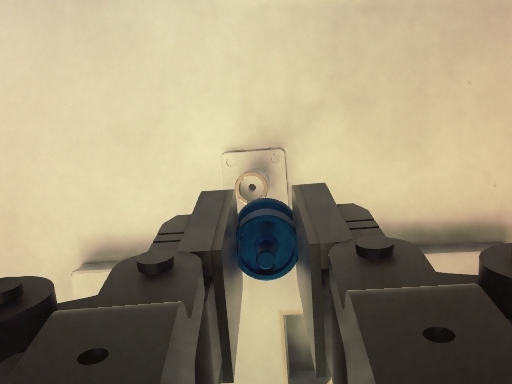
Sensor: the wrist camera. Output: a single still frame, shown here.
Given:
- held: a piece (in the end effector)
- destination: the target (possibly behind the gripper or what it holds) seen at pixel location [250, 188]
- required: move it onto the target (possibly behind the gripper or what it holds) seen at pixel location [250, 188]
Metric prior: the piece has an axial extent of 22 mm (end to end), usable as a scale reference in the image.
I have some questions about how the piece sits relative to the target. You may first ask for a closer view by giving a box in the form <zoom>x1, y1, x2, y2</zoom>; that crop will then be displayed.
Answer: <zoom>190, 160, 330, 300</zoom>
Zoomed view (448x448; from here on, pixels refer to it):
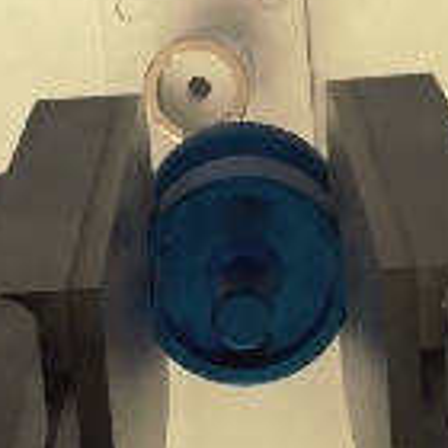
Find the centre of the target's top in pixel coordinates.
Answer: x=195, y=91
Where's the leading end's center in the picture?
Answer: x=245, y=216
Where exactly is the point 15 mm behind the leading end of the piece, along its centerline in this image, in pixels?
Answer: x=245, y=282
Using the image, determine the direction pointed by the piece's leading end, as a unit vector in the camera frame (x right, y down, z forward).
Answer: [0.02, -0.21, 0.98]
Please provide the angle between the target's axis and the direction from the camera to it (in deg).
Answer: 7
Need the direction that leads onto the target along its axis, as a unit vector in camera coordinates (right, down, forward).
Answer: [0.08, -0.09, 0.99]
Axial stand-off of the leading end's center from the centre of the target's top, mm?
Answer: Hard to tell when looking along the axis: probably 8 to 23 mm. A look from the side would help.
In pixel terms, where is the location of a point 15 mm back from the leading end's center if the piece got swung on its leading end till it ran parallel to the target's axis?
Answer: x=230, y=254
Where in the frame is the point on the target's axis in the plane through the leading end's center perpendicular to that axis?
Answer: x=178, y=107
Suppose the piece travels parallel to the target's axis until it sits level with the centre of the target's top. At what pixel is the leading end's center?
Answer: x=255, y=190
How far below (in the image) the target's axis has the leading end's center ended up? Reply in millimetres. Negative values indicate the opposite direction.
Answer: 7.5
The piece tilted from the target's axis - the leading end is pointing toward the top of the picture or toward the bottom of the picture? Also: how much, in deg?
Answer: 7° up
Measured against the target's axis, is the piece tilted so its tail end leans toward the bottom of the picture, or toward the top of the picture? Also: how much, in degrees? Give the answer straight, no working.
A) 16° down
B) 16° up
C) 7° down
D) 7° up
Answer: C
